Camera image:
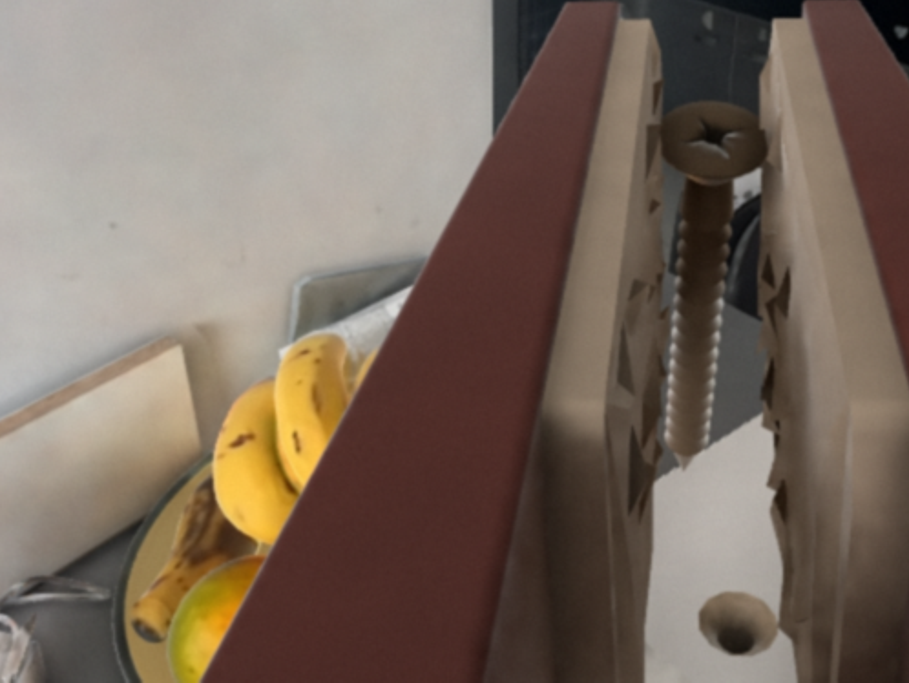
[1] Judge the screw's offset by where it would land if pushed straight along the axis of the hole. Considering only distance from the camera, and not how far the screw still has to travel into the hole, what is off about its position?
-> It is too close to the camera
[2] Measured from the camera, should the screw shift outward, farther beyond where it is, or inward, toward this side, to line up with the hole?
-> Outward
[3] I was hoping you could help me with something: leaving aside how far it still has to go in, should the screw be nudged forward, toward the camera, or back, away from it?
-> back
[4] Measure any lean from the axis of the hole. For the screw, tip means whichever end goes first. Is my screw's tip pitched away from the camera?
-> Yes.
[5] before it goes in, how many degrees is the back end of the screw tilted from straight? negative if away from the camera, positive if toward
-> +16°
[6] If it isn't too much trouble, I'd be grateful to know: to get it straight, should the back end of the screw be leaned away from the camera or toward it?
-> Away
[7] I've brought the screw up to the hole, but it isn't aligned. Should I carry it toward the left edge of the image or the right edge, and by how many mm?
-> The right edge, 6 mm
